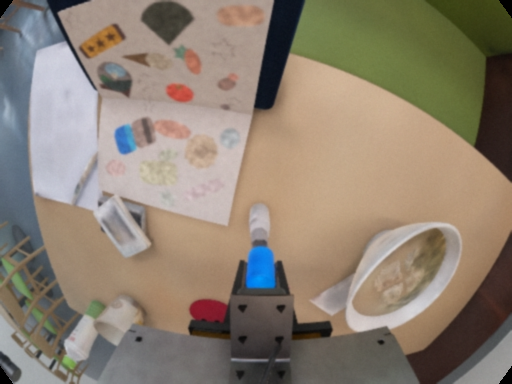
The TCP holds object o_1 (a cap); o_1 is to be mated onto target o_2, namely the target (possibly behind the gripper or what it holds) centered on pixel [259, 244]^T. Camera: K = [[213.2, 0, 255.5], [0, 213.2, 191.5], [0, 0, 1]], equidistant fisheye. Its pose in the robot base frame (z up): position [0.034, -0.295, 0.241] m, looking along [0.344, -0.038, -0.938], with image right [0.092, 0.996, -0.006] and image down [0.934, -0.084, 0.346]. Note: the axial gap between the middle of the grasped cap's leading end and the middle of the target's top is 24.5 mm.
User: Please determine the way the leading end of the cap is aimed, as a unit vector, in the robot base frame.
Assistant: [-0.05, 0.02, -1.00]

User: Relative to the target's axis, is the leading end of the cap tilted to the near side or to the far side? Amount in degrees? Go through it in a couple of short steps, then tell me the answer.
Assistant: If it were straight, the cap would be seen about 38° from end-on
It's seen about 40° from end-on
Its rear end leans 40 - 38 = 2° to the far side, so its leading end points to the near side
So: near side, 2°

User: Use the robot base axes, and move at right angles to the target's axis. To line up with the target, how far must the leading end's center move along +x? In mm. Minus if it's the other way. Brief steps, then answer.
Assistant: Move right ≈ -0.7 mm, along [0.07, 1.00, 0.00]
Move to the far side ≈ 3.3 mm, along [1.00, -0.07, 0.00]
x: -0.7 × 0.07 + 3.3 × 1.0 = 3.3 mm
So: 3.3

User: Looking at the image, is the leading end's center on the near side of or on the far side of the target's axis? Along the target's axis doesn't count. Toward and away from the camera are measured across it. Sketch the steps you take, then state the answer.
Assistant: Leading end at [260, 256], target at [259, 244]
Gap along the axis ≈ 24.5 mm
Pushed straight on, it lands at [260, 241]
Its miss has a component of 2.6 px to the near side
Scale that way ≈ 0.79 px/mm
Offset = 2.6 / 0.79 = 3.3 mm
So: near side

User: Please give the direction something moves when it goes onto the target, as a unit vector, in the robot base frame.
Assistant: [0.00, 0.00, -1.00]
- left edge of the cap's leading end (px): [248, 256]
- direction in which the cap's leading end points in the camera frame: [0.02, -0.39, 0.92]
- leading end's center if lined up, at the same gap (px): [260, 258]
